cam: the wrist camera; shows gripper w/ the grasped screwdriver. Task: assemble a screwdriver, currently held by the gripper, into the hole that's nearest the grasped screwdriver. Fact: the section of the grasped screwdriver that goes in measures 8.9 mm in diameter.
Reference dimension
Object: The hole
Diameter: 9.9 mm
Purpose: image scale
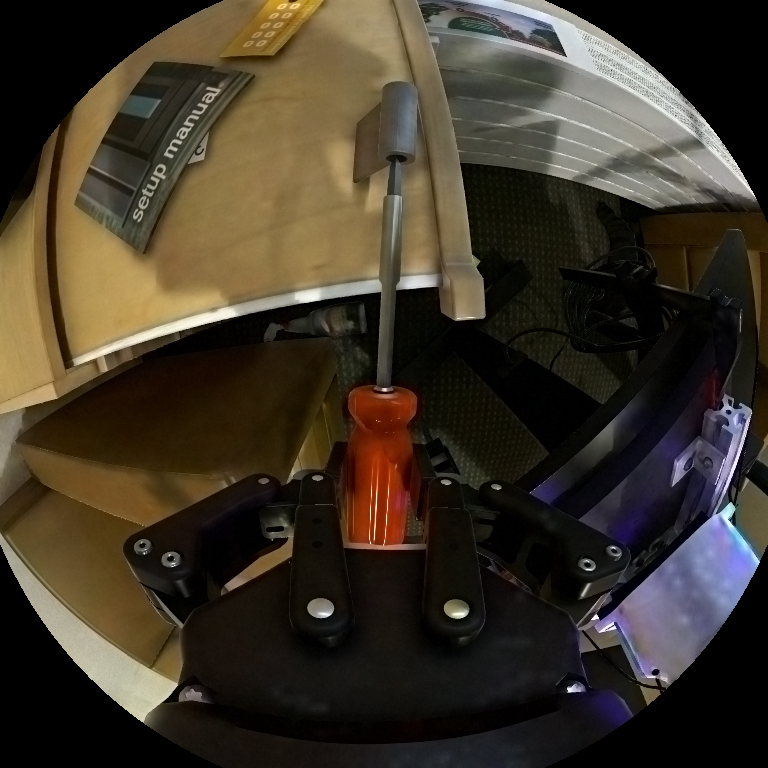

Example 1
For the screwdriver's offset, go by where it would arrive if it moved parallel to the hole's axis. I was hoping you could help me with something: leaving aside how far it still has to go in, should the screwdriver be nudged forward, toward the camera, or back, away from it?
back

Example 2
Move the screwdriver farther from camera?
Yes

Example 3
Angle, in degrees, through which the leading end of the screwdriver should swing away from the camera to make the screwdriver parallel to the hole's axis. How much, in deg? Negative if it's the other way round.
-8

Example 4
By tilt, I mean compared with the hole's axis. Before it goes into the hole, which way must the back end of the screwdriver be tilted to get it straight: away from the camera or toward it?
The back end must be tilted 8° away from the camera.

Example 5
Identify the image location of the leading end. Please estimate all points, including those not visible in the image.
[395, 159]

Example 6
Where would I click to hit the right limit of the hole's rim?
[407, 159]

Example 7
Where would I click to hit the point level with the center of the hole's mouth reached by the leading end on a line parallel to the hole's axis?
[395, 156]

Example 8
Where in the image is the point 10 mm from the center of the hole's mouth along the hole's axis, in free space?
[395, 177]

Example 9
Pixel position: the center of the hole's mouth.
[396, 158]

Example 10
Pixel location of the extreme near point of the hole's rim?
[396, 154]

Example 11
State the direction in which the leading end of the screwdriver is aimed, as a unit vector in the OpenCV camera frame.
[0.05, -0.98, -0.21]

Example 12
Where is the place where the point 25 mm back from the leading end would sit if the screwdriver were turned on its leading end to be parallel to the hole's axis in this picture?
[393, 208]

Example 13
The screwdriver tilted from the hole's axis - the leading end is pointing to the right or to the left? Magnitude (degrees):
0°

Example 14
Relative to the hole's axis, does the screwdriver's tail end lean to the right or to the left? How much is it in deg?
0°

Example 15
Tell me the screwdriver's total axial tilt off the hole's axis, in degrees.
8
